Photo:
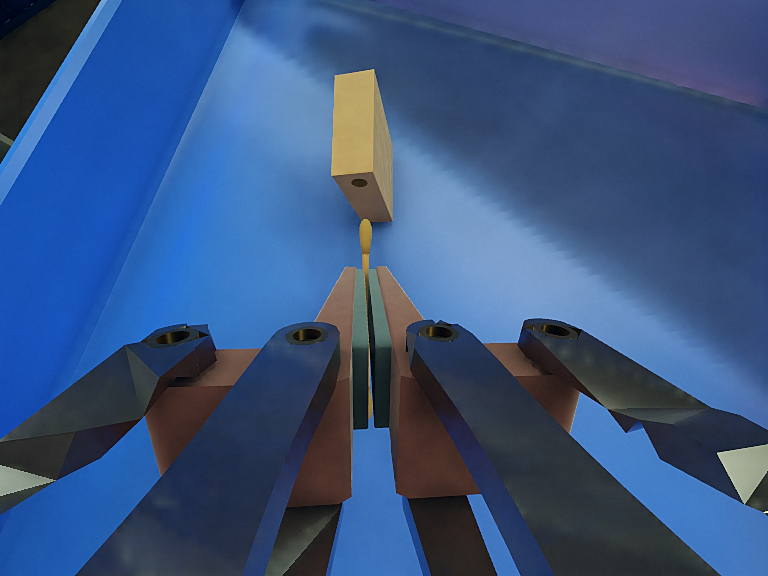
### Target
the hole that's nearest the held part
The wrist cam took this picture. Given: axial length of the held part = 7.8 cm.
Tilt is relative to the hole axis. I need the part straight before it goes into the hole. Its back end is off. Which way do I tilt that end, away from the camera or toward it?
Toward the camera.
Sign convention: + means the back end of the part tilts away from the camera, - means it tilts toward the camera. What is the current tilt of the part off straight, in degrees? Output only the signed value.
+11
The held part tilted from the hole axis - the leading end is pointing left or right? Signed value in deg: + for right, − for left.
-1
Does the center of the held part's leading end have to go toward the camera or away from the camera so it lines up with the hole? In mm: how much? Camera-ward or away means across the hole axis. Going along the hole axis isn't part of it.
toward, 3.9 mm
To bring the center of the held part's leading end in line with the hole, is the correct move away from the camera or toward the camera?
toward
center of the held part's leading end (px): (365, 219)
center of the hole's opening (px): (359, 182)
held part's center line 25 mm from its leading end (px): (365, 284)
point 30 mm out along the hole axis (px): (358, 260)
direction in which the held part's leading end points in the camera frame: [0.00, -1.00, -0.03]
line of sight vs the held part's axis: 79°
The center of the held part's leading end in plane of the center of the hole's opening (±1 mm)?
no
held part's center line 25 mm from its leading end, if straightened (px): (364, 283)
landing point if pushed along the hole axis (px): (366, 188)
